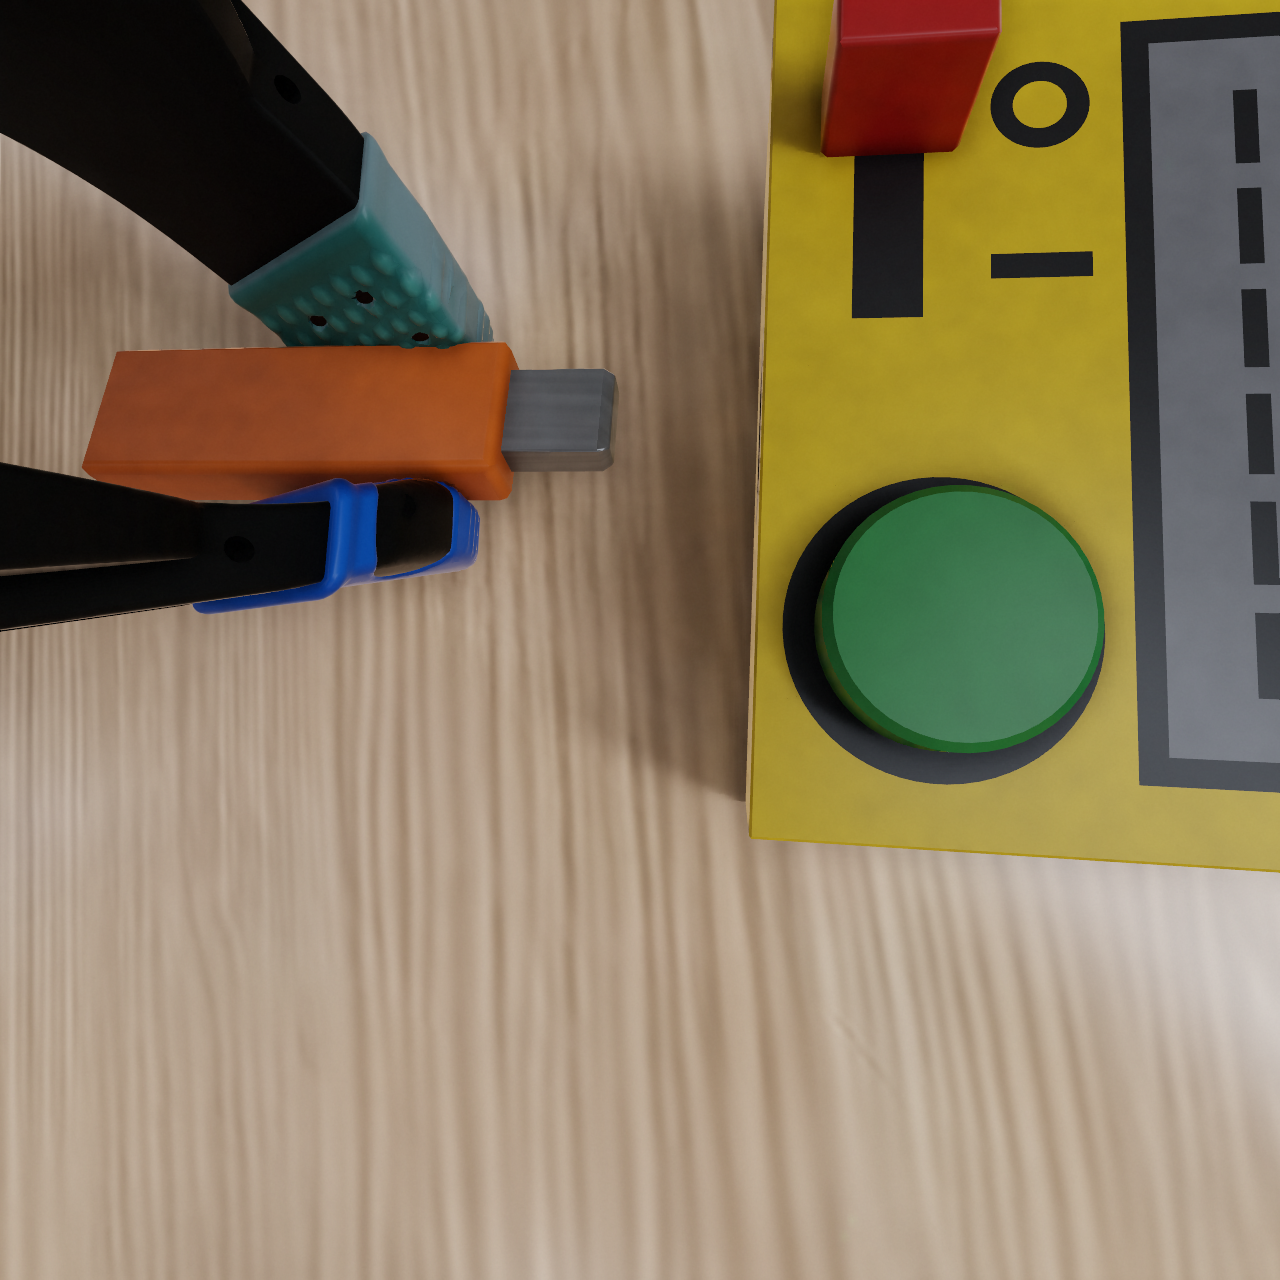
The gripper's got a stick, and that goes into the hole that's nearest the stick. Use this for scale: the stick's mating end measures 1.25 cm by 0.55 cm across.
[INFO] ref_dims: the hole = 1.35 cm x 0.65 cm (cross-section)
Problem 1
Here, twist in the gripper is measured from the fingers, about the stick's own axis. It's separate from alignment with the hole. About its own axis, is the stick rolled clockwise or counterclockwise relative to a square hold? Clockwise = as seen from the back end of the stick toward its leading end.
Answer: Counterclockwise
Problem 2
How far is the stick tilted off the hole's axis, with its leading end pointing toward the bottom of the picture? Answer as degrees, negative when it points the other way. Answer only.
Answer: 0
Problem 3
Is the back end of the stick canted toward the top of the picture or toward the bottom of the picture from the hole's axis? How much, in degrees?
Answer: 0 deg
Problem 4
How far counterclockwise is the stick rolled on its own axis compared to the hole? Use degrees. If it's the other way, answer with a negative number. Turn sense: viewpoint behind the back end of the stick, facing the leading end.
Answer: 11
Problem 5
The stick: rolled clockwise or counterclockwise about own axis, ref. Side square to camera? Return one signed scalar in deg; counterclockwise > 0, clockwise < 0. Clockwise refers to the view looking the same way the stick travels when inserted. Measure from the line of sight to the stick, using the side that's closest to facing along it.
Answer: 33
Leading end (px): (614, 419)
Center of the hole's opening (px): (759, 430)
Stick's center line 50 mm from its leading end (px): (261, 423)
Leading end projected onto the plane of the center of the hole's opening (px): (760, 419)
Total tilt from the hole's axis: 1 deg
